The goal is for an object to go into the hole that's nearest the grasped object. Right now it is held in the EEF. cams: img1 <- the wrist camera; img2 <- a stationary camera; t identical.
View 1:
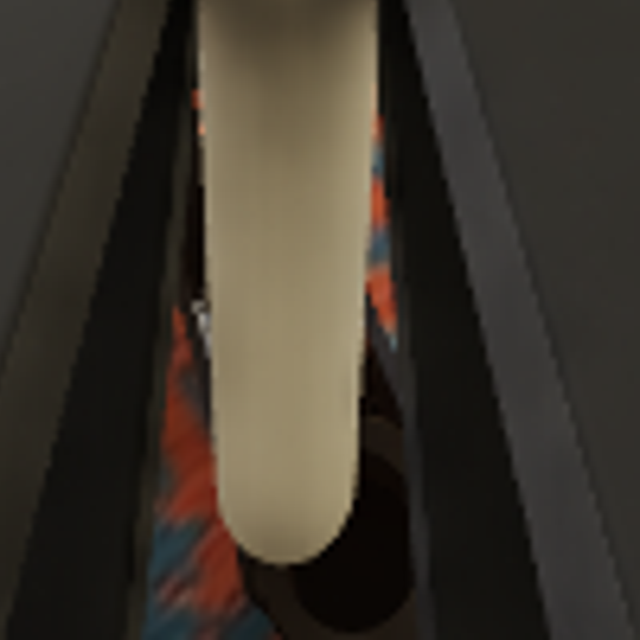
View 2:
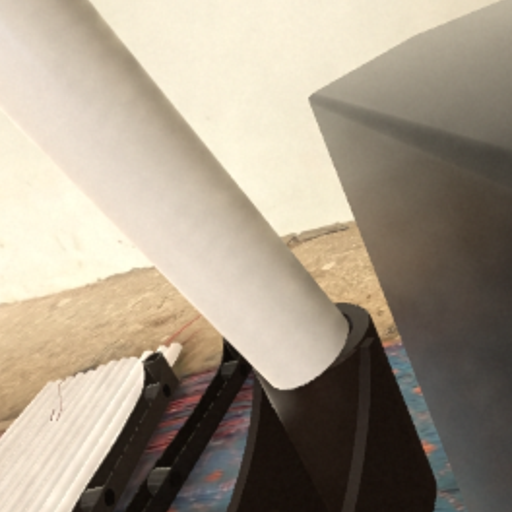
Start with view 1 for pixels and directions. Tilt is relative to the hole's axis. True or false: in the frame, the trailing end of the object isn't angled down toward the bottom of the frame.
True
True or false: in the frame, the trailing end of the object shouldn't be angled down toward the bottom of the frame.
False
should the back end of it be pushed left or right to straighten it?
left
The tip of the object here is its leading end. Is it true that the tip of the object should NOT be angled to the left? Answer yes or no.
yes
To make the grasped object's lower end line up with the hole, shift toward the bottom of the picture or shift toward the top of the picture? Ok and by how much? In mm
4.1 mm down
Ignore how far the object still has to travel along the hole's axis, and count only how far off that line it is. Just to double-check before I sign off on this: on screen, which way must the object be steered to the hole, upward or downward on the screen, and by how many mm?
Downward, 4.1 mm
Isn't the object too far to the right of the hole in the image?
No
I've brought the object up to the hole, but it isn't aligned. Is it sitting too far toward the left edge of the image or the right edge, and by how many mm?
The left edge, 6.3 mm
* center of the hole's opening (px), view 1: (352, 538)
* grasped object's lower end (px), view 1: (285, 478)
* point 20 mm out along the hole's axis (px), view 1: (342, 500)
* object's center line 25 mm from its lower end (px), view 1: (286, 345)
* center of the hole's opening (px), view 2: (311, 338)
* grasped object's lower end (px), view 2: (307, 349)
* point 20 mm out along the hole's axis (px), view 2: (256, 222)
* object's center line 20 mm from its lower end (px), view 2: (212, 241)
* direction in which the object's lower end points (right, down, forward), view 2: [0.52, 0.72, 0.46]
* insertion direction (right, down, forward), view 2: [0.33, 0.85, 0.41]
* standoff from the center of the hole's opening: 2.9 mm
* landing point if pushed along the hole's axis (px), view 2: (315, 365)
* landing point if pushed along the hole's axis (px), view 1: (287, 484)
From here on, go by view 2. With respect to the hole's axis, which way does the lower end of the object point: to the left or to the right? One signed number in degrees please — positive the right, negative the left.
13
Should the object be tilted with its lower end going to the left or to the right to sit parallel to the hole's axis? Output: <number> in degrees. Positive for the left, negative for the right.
13
